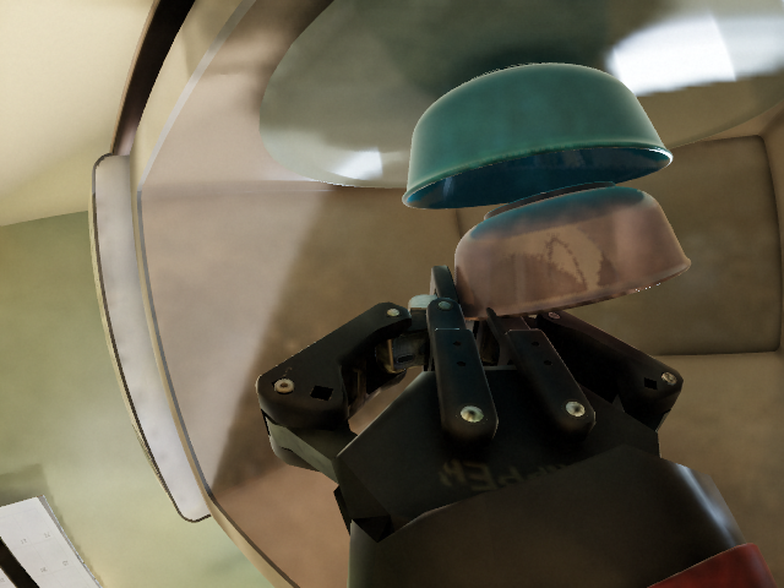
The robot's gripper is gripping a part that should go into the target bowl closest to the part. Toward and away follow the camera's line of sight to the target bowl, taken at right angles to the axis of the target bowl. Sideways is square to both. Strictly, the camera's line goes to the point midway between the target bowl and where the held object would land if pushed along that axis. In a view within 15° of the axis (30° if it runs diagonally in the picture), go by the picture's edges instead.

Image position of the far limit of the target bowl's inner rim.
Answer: (542, 197)
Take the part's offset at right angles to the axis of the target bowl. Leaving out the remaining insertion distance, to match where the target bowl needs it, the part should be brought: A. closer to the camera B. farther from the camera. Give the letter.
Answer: A
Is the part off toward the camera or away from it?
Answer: away
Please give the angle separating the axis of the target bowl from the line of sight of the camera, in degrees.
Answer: 81.7°
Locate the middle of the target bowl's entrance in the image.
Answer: (538, 183)
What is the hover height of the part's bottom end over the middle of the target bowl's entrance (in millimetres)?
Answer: 6 mm
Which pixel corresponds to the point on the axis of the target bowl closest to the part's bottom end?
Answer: (541, 198)
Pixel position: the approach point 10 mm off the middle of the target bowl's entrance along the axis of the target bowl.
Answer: (542, 206)
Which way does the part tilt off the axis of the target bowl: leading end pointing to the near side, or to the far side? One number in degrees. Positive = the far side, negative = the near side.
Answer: 1.1
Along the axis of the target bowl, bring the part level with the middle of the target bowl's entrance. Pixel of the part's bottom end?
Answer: (546, 187)
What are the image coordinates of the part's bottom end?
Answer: (549, 200)
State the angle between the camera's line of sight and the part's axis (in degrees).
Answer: 83.5°
